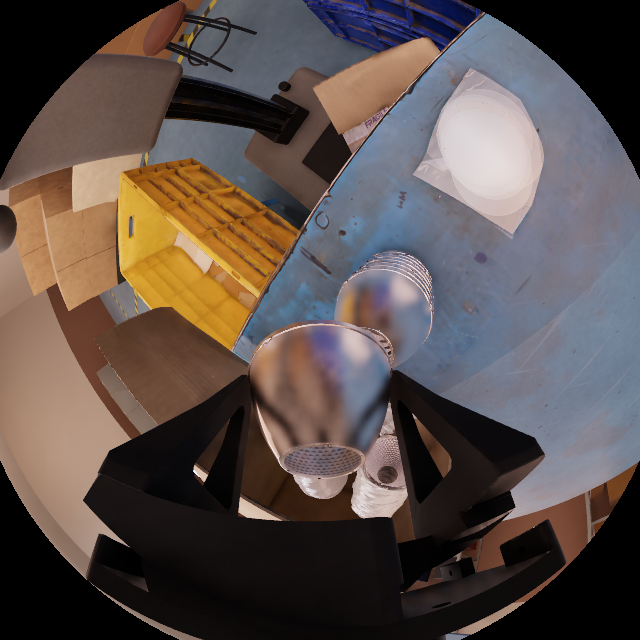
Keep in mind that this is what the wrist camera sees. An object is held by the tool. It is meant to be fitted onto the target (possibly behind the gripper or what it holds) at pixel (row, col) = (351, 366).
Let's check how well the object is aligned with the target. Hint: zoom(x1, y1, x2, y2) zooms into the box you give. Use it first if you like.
zoom(230, 280, 450, 500)
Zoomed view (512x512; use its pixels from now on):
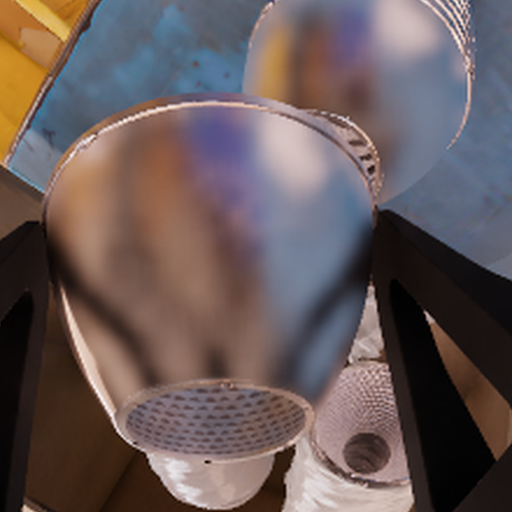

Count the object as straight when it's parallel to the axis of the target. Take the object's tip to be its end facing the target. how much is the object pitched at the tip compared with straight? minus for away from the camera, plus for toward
-10°

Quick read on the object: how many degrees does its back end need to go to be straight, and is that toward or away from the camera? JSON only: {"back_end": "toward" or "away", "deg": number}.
{"back_end": "away", "deg": 10}

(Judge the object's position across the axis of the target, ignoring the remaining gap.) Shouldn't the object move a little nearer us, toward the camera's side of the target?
Yes

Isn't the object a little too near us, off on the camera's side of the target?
No

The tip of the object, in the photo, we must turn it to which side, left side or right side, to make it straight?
right

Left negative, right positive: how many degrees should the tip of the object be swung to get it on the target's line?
25°

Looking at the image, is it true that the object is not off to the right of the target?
Yes

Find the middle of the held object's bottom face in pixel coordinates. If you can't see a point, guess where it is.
(209, 235)

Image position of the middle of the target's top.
(316, 167)

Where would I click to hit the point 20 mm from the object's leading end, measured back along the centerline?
(212, 310)

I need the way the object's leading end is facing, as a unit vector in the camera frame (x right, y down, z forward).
[-0.02, -0.51, 0.86]

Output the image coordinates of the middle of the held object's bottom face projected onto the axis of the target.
(277, 247)

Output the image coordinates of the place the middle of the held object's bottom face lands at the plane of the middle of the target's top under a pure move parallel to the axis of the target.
(258, 161)

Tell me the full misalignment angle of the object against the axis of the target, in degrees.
26
